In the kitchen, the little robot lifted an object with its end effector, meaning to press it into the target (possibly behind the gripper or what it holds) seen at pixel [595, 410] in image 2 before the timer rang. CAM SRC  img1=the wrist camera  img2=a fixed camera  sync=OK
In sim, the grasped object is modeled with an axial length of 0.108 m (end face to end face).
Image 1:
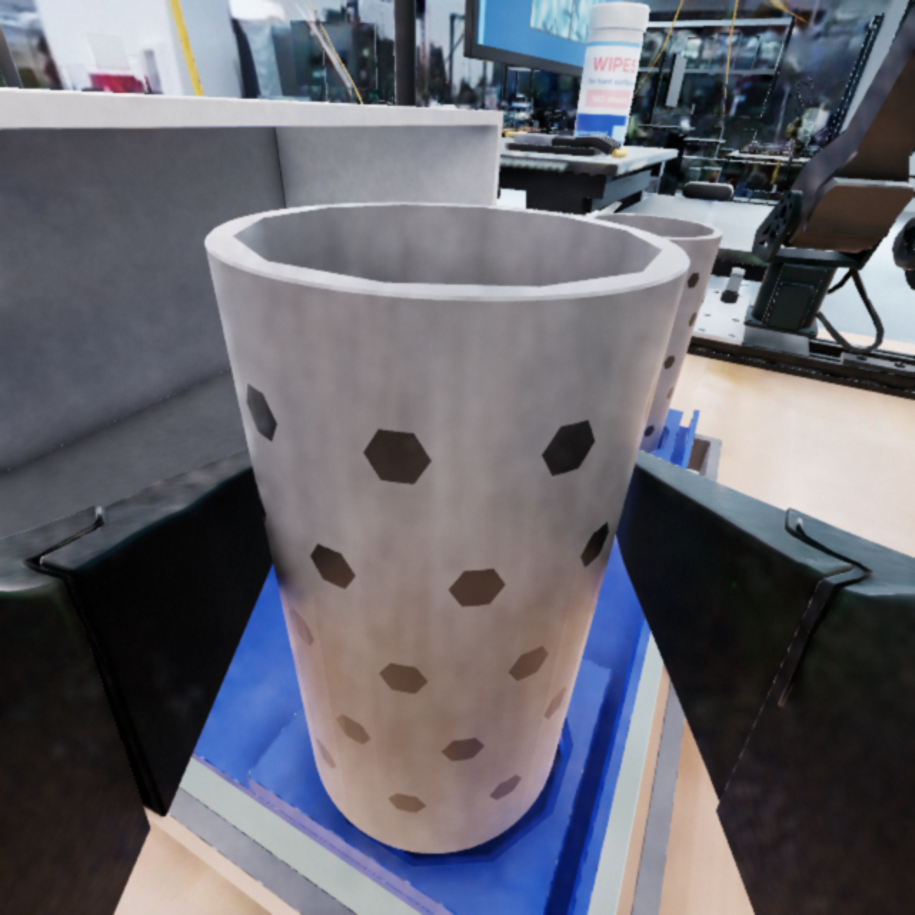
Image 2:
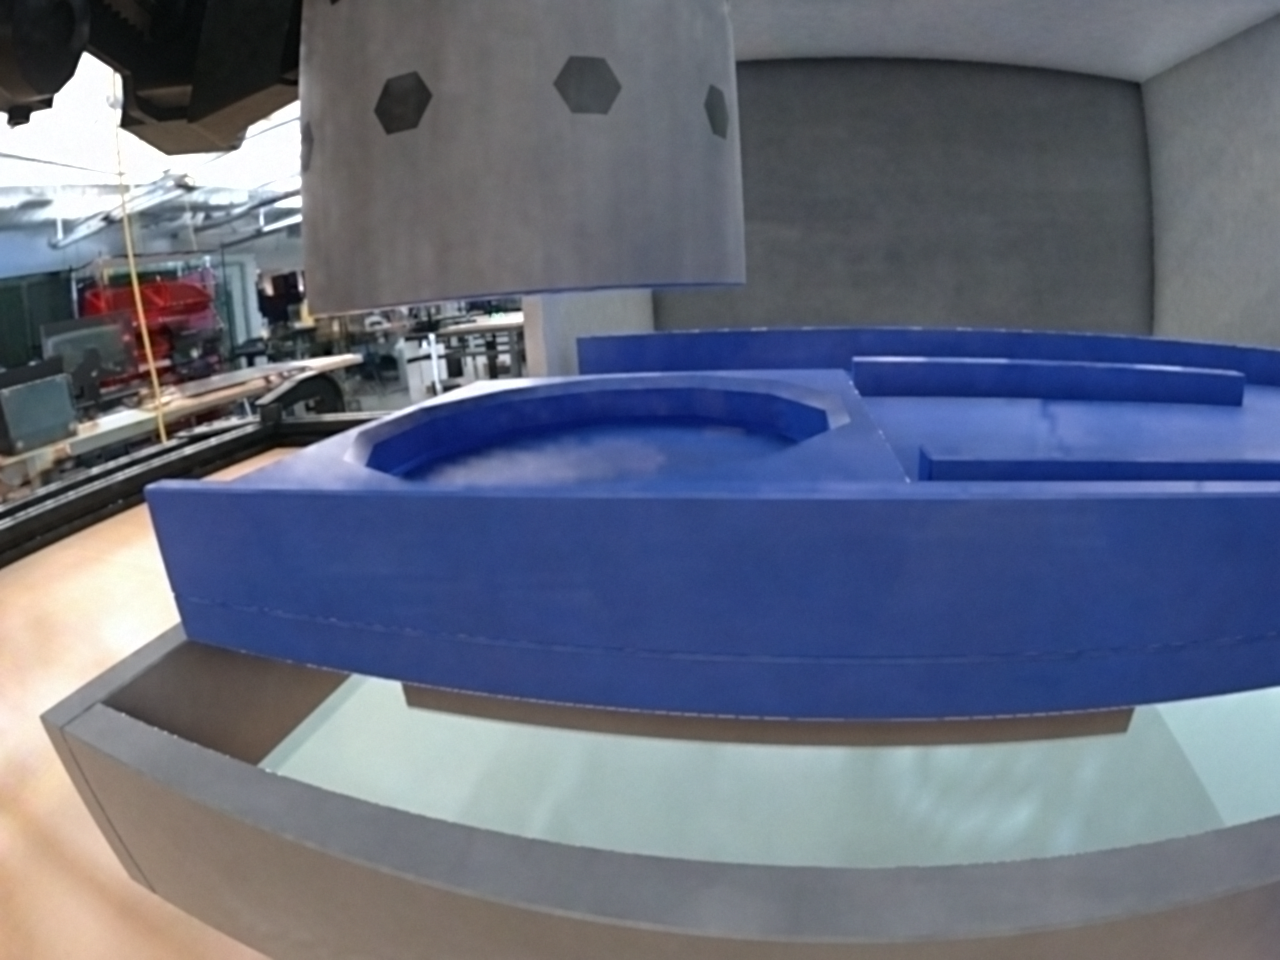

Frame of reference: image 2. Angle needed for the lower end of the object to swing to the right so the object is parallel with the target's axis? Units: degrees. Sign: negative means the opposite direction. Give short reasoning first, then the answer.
Lower end at (526, 295)
30 mm back along its center line: (517, 82)
If it were straight, that would be at (512, 83)
The difference has a component of 4.8 px to the right
At about 7.4 px/mm, that's 4.8 / 7.4 = 0.6 mm
Its back end leans asin(0.6 / 30) = 1° that way, so its lower end points to the left
Final answer: +1
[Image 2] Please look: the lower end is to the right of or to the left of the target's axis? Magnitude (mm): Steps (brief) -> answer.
Lower end at (526, 295), target at (595, 410)
Gap along the axis ≈ 16.3 mm
Pushed straight in, it lands at (537, 413)
Its miss has a component of 58.3 px to the left
Scale that way ≈ 7.32 px/mm
Offset = 58.3 / 7.32 = 8.0 mm
Final answer: Left, 8.0 mm
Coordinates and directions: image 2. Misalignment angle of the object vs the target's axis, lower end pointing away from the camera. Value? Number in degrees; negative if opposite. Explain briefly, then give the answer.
If it were straight, the object would be seen about 90° from end-on
It's seen about 90° from end-on
Its back end leans 90 - 90 = 0°
Final answer: 0
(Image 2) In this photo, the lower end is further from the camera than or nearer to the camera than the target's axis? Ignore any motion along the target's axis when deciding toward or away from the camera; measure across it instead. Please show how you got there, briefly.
Image 2: lower end at (526, 295), target at (595, 410)
Image 1: lower end at (436, 711), target at (446, 717)
Let g be the gap along the axis, d the offset away from image 2's camera, and s the offset to the right in image 2
s ≈ -8.0 mm
In image 2 it looks 16.3 mm out along the axis: 0.98 g + 0.18 d + 0.01 s = 16.3
In image 1 it looks -2.7 mm across the axis (right is positive): -1.0 d + 0.09 s = -2.7
Solving: g = 16.4 mm, d = 2.0 mm
Final answer: Further
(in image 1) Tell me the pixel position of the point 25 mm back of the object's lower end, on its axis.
(438, 645)
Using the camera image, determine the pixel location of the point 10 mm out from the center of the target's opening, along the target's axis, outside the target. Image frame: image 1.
(448, 696)
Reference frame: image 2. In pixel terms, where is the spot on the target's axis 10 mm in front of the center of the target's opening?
(589, 337)
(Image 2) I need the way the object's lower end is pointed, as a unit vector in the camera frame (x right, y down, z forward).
[0.04, 0.96, 0.28]
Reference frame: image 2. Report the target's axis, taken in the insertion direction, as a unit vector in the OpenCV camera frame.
[0.07, 0.96, 0.28]
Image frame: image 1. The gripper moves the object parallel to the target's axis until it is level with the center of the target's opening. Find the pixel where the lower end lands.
(435, 746)
